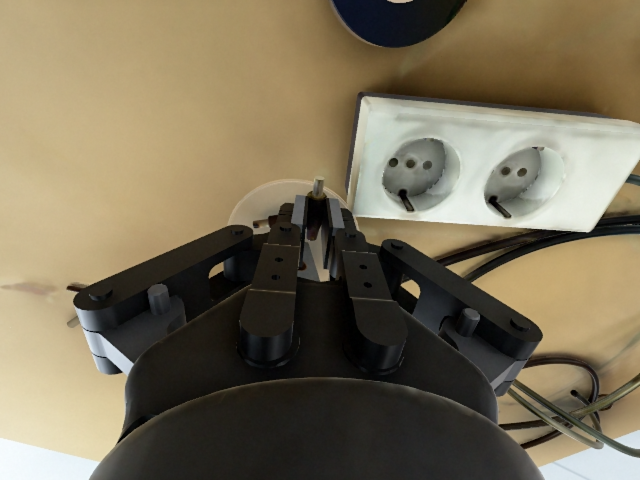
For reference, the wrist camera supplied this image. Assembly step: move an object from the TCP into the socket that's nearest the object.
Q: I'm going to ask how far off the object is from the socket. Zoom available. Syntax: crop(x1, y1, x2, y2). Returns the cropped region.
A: crop(220, 170, 380, 330)
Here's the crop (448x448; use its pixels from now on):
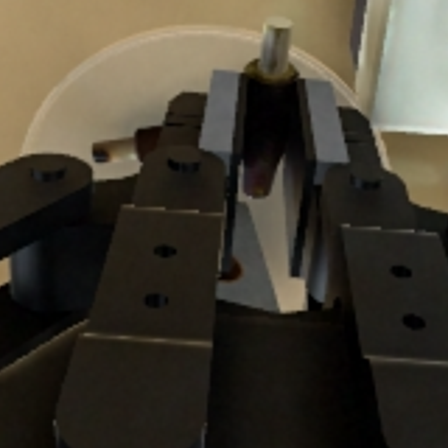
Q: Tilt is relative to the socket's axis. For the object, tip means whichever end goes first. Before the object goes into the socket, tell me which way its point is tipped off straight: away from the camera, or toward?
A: Away
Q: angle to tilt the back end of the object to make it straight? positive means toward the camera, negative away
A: -6°
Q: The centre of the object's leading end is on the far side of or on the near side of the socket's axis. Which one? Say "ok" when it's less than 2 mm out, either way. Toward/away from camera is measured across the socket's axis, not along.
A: Near side
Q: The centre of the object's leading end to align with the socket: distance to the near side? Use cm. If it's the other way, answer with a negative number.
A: -0.7
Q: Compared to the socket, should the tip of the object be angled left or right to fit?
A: Left.
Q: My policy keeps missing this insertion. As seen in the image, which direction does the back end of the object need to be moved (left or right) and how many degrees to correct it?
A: Right, 14 degrees
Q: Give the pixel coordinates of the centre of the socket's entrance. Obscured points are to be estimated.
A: (218, 264)
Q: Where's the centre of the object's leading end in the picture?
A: (256, 191)
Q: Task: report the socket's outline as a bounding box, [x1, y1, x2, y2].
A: [195, 248, 240, 281]
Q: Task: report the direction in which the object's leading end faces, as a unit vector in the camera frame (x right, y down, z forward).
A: [-0.12, 0.81, 0.58]
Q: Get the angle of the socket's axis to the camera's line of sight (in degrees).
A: 54°
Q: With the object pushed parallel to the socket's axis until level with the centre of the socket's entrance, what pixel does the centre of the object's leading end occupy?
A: (213, 282)
